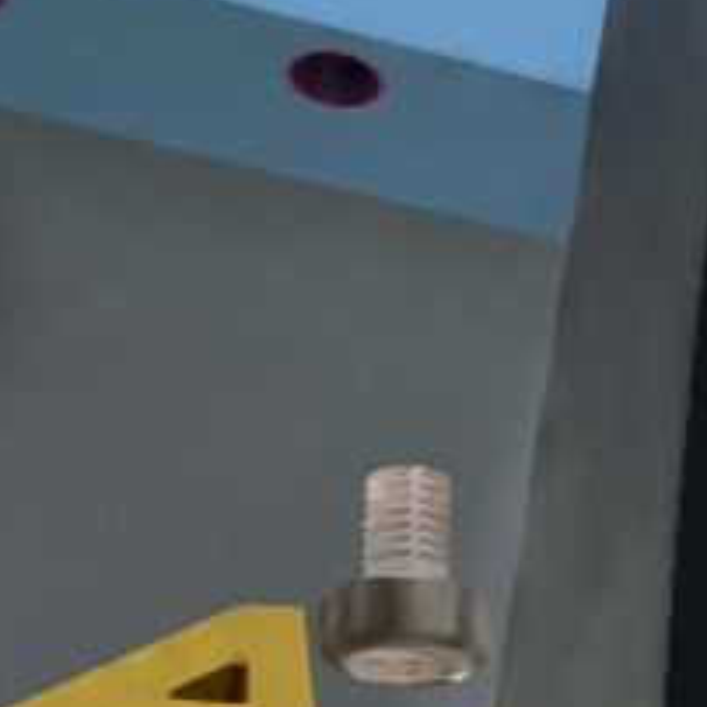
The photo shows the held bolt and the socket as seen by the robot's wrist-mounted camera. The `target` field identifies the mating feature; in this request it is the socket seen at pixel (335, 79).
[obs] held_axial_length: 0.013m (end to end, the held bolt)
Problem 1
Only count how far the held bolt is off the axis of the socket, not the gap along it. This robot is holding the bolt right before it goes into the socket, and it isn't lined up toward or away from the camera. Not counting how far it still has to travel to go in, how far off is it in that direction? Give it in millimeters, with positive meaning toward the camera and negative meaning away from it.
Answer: -2.7 mm

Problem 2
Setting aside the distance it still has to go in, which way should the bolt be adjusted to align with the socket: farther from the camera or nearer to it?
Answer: Nearer

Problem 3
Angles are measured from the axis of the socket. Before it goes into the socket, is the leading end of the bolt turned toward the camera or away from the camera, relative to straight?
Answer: away

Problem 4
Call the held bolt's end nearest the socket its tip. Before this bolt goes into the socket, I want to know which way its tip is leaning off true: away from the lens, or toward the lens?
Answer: Away from the lens

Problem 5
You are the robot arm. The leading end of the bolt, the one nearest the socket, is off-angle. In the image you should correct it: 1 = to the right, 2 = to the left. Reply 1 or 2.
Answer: 1

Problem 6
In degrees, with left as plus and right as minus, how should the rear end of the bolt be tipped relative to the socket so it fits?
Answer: +6°

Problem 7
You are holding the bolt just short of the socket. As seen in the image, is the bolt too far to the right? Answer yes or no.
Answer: Yes
